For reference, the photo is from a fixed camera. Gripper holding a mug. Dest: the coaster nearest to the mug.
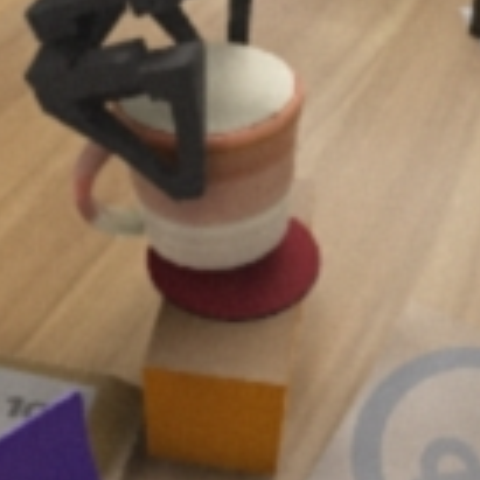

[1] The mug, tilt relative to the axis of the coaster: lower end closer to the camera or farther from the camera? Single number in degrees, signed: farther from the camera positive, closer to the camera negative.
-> -0.4

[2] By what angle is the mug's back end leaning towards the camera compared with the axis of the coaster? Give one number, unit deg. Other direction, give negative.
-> -0.4

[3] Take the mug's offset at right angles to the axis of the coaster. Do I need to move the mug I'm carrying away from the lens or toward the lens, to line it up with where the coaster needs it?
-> I need to move it toward the lens.

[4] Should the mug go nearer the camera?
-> Yes

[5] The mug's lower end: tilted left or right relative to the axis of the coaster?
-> Right
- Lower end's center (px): (216, 221)
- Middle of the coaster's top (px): (233, 254)
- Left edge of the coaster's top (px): (145, 253)
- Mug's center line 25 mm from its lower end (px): (213, 183)
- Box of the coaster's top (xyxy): [145, 199, 320, 319]
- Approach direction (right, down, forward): [0.06, 0.72, 0.69]
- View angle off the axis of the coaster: 46.9 degrees
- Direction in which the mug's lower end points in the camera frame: [0.11, 0.73, 0.68]
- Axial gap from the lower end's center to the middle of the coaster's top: 1.3 cm
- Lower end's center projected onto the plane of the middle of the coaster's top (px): (216, 240)
